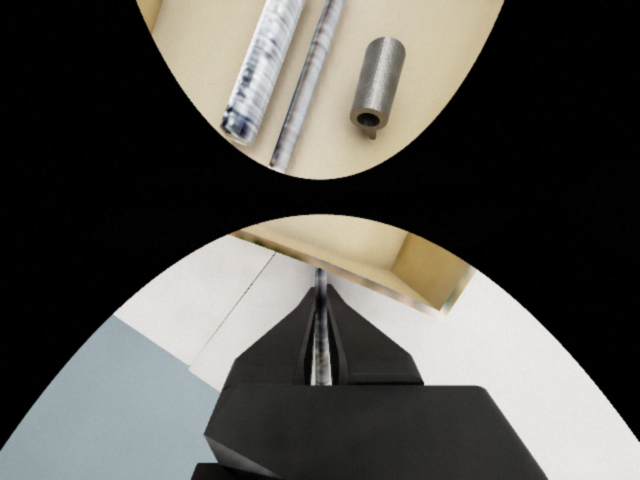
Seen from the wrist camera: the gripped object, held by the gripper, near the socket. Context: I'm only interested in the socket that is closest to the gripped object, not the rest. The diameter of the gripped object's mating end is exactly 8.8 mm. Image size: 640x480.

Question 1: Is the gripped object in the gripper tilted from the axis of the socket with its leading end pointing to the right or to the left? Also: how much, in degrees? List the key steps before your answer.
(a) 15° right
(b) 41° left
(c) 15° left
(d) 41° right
Leading end at (320,267)
50 mm back along its center line: (321,340)
If it were straight, that would be at (303,334)
The difference has a component of 19.0 px to the right
At about 1.44 px/mm, that's 19.0 / 1.44 = 13.2 mm
Its tail end leans asin(13.2 / 50) = 15° that way, so its leading end points to the left
Answer: c
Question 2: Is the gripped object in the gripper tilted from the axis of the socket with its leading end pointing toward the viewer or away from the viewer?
away
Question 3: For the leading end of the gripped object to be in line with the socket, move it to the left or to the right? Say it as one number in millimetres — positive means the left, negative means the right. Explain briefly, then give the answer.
Leading end at (320,267), socket at (368,120)
Gap along the axis ≈ 95.9 mm
Pushed straight in, it lands at (357,124)
Its miss has a component of 9.8 px to the left
Scale that way ≈ 1.62 px/mm
Offset = 9.8 / 1.62 = 6.0 mm
Answer: -6.0
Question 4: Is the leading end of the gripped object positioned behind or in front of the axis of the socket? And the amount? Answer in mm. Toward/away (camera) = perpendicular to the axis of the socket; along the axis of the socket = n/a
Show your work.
Leading end at (320,267), socket at (368,120)
Gap along the axis ≈ 95.9 mm
Pushed straight in, it lands at (357,124)
Its miss has a component of 6.1 px away from the viewer
Scale that way ≈ 0.9 px/mm
Offset = 6.1 / 0.9 = 6.8 mm
Answer: behind, 6.8 mm
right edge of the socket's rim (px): (379,122)
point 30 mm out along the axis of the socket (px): (355,170)
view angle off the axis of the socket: 62°
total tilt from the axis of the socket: 16°
